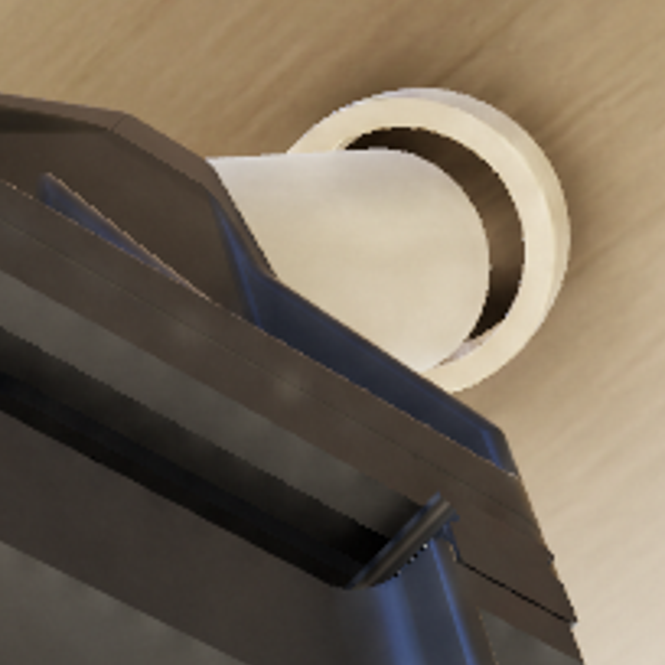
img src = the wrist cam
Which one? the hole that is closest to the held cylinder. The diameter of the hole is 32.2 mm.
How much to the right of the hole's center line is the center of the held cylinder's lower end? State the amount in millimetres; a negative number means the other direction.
-0.2
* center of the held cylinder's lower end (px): (382,263)

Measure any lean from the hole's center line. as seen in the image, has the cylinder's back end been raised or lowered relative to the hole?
it's been raised.
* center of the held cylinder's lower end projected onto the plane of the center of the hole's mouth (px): (401,248)

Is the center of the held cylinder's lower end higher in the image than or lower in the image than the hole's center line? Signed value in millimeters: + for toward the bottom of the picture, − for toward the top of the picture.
0.0
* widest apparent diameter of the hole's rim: 246 px
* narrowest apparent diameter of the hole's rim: 234 px

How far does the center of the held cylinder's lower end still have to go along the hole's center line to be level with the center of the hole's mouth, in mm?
Hard to tell from nearly end-on: probably 7 to 36 mm. A side view would settle it.

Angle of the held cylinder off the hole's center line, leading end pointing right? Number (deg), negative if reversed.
11

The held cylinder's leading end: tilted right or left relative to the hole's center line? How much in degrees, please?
right, 11°
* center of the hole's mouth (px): (402,248)
